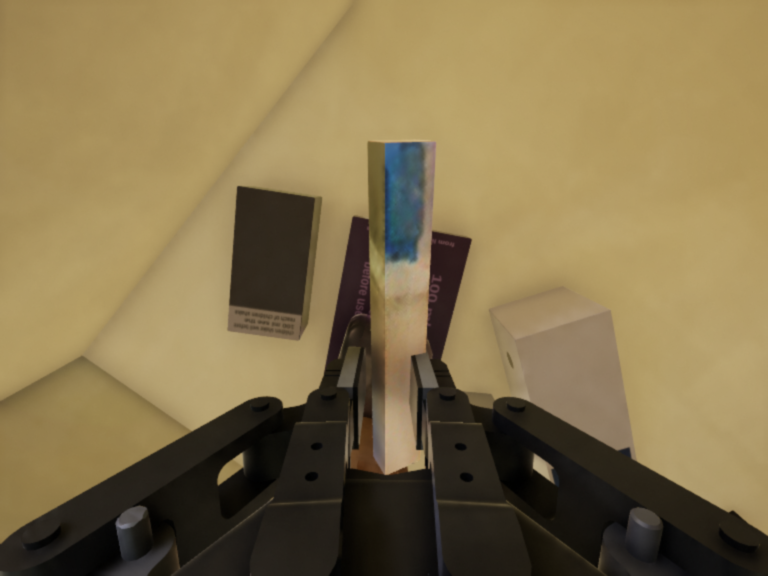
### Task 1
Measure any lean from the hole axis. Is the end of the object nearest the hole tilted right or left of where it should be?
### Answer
right
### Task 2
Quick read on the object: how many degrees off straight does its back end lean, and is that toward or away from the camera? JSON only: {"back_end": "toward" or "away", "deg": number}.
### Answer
{"back_end": "toward", "deg": 13}
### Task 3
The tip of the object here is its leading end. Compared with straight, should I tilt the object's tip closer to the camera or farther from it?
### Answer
Closer to the camera.
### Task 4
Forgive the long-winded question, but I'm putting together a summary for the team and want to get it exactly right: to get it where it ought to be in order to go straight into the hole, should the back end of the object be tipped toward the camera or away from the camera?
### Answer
Away
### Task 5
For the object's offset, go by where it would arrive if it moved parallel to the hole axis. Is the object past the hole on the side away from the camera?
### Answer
Yes
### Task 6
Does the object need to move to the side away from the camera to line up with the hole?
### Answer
No
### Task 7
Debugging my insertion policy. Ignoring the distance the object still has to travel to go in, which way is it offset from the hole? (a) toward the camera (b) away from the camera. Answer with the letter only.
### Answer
b
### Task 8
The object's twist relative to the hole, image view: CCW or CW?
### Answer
CCW
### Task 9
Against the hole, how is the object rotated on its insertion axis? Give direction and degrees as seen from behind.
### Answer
Anticlockwise 27°
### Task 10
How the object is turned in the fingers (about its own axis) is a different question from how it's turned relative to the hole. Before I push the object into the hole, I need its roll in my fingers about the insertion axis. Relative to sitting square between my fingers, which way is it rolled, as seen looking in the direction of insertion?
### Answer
Counterclockwise
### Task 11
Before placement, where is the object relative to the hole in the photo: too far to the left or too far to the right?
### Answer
It's too far to the right.
